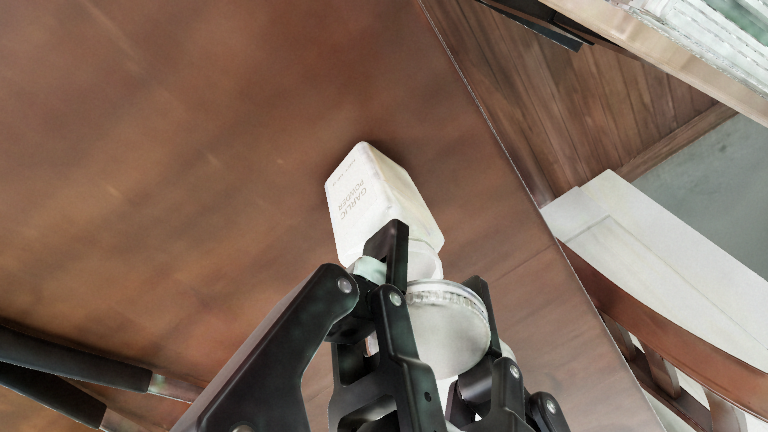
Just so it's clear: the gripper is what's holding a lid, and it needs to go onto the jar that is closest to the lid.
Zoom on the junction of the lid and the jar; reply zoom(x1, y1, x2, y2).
zoom(300, 50, 630, 380)
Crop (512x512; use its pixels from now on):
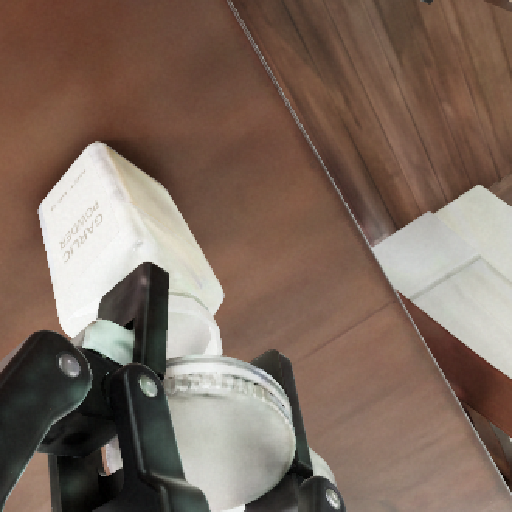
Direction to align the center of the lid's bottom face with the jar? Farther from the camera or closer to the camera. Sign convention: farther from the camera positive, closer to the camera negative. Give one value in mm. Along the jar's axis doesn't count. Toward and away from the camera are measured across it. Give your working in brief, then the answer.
Leading end at (196, 424), jar at (161, 358)
Gap along the axis ≈ 39.4 mm
Pushed straight on, it lands at (155, 318)
Its miss has a component of 39.1 px closer to the camera
Scale that way ≈ 2.47 px/mm
Offset = 39.1 / 2.47 = 15.8 mm
Answer: 15.8
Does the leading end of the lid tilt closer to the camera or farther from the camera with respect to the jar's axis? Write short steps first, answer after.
If it were straight, the lid would be seen about 52° from end-on
It's seen about 47° from end-on
Its back end leans 52 - 47 = 5° closer to the camera, so its leading end points farther from the camera
Answer: Farther
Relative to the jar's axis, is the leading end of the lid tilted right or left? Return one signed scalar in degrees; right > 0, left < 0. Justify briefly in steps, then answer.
Leading end at (196, 424)
10 mm back along its center line: (200, 457)
If it were straight, that would be at (209, 457)
The difference has a component of 8.2 px left
At about 4.46 px/mm, that's 8.2 / 4.46 = 1.8 mm
Its back end leans asin(1.8 / 10) = 10° that way, so its leading end points right
Answer: 10
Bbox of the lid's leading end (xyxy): [102, 352, 290, 485]
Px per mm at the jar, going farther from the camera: 2.4
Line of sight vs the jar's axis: 46°
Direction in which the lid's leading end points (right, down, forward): [-0.01, -0.54, 0.84]
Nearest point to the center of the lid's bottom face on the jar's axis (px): (201, 465)
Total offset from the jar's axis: 16.0 mm
